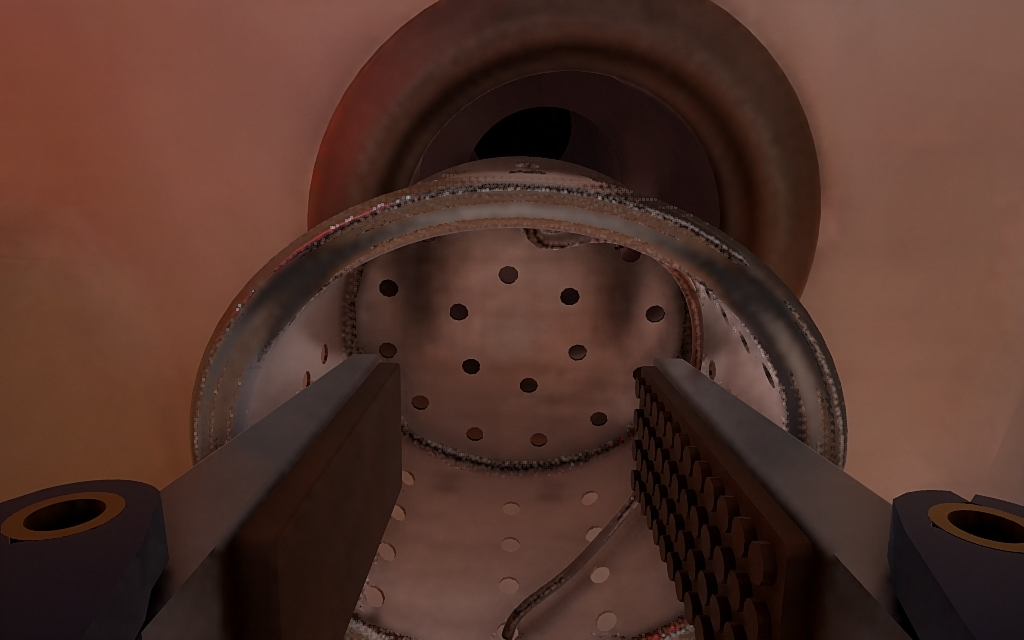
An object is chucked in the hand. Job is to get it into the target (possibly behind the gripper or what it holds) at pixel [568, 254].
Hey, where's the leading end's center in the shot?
(519, 331)
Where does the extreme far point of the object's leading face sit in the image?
(556, 465)
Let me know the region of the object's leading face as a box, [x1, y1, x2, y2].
[342, 155, 697, 467]
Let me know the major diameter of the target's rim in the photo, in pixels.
417 px
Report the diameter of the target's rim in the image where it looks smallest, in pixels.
388 px
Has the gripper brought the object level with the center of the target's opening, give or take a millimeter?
No
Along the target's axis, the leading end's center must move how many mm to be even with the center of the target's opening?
31.1 mm
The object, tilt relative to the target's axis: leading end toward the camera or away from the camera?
Toward
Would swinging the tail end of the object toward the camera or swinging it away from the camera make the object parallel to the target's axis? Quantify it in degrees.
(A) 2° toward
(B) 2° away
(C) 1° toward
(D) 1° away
A
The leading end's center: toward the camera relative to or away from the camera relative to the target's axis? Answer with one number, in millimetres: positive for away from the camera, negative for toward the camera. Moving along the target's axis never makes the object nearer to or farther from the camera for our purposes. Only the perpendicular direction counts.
+0.3
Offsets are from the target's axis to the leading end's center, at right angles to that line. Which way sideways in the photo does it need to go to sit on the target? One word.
right
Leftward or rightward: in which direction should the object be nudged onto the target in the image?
Rightward
